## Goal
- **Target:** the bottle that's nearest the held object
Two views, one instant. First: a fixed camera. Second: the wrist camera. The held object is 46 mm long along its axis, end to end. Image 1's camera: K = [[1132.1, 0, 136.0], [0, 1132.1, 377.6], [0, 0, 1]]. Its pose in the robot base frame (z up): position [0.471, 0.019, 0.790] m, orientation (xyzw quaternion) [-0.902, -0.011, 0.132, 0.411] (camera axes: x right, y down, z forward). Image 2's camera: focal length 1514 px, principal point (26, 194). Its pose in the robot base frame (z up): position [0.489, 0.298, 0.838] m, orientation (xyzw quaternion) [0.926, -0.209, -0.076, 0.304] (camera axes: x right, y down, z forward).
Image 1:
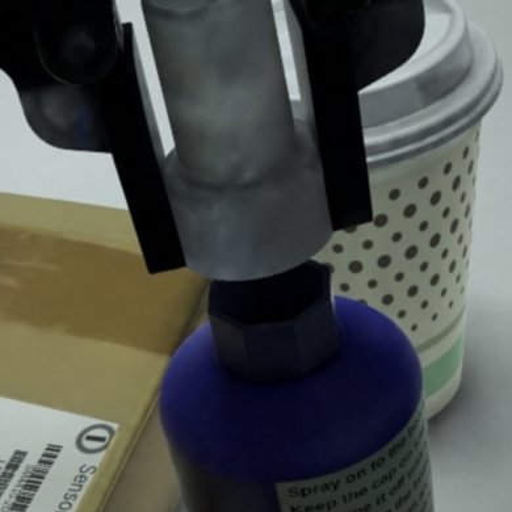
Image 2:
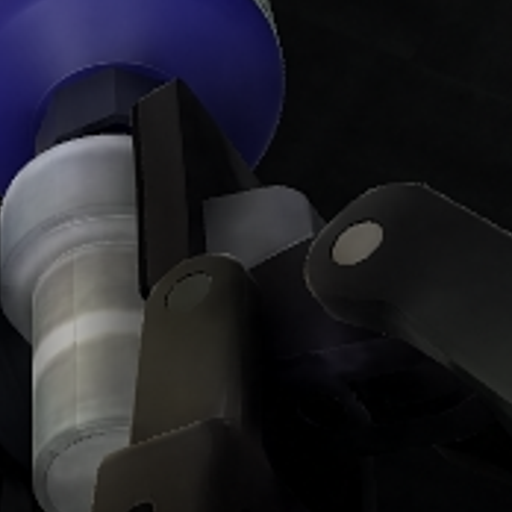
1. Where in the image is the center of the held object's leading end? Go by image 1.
(255, 230)
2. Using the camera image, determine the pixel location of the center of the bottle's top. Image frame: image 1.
(268, 289)
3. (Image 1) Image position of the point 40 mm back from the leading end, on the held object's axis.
(208, 17)
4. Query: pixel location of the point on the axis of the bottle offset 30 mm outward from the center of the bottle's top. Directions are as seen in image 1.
(239, 143)
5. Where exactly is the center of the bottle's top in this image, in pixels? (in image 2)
(119, 184)
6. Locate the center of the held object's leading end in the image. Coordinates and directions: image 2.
(109, 222)
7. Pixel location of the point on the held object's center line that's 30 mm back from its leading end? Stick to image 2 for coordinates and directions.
(117, 385)
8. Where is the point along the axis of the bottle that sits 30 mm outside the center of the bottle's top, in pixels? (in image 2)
(128, 329)
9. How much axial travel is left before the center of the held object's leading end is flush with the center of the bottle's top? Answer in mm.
11.2 mm
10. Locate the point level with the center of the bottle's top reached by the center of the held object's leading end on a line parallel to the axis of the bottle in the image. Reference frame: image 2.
(107, 172)
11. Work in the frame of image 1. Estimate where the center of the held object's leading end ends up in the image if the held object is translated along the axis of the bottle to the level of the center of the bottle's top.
(265, 281)
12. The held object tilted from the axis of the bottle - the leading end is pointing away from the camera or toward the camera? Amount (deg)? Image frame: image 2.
toward, 1 deg
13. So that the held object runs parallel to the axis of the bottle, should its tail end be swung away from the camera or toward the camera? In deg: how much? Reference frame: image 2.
toward, 1 deg
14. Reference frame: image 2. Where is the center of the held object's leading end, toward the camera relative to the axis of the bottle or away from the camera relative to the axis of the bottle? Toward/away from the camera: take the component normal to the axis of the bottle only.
toward
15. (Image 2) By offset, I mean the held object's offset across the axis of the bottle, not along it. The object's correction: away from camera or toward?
Away from the camera.
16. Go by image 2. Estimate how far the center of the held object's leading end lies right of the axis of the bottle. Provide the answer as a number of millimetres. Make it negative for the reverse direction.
-1.6
